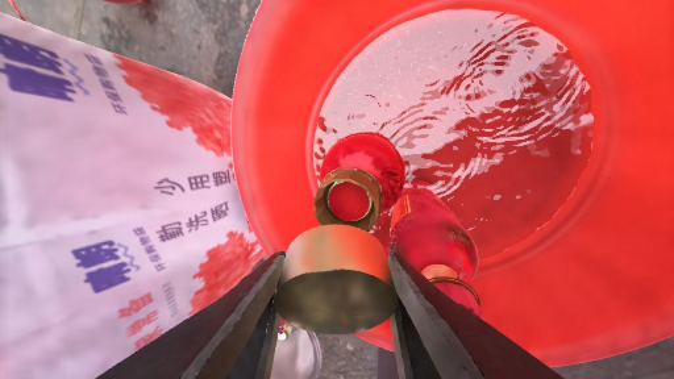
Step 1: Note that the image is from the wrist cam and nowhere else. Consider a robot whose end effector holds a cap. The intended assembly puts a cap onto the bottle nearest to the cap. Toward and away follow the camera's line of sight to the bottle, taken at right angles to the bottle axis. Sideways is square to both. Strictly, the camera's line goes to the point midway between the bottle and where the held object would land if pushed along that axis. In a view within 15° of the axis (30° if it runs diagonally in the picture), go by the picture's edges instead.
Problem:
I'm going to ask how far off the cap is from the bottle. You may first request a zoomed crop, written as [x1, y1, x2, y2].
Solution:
[220, 130, 450, 360]
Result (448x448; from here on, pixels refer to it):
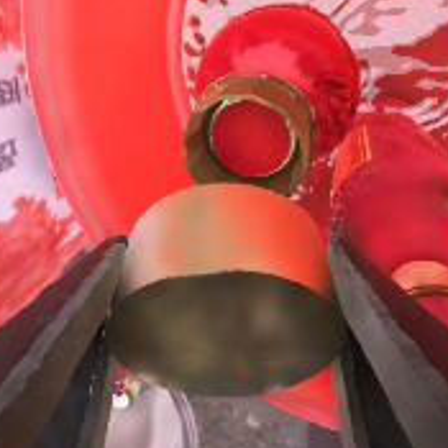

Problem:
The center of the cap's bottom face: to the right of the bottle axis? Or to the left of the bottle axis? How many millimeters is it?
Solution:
6.8 mm right

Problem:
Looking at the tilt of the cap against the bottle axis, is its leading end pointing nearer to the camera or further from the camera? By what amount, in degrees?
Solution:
9° nearer

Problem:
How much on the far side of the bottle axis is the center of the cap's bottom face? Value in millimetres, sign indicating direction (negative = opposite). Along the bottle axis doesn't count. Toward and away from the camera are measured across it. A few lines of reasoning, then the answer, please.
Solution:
Leading end at (225,253), bottle at (242,155)
Gap along the axis ≈ 35.3 mm
Pushed straight on, it lands at (252,185)
Its miss has a component of 22.8 px further from the camera
Scale that way ≈ 2.68 px/mm
Offset = 22.8 / 2.68 = 8.5 mm
=> +8.5

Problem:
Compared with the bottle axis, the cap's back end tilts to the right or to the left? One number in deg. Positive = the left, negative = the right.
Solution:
-18

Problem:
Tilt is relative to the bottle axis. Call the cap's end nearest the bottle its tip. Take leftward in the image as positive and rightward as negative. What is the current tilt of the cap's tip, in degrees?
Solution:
18°

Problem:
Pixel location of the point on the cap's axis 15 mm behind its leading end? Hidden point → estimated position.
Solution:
(225,311)

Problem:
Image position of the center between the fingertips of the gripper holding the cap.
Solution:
(226,257)

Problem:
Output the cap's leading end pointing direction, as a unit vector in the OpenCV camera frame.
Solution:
[0.00, -0.54, 0.84]

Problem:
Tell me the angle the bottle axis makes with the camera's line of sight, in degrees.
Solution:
27

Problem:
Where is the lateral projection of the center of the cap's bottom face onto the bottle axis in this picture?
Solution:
(212,215)

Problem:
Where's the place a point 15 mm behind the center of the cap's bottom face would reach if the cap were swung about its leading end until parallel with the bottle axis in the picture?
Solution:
(208,298)
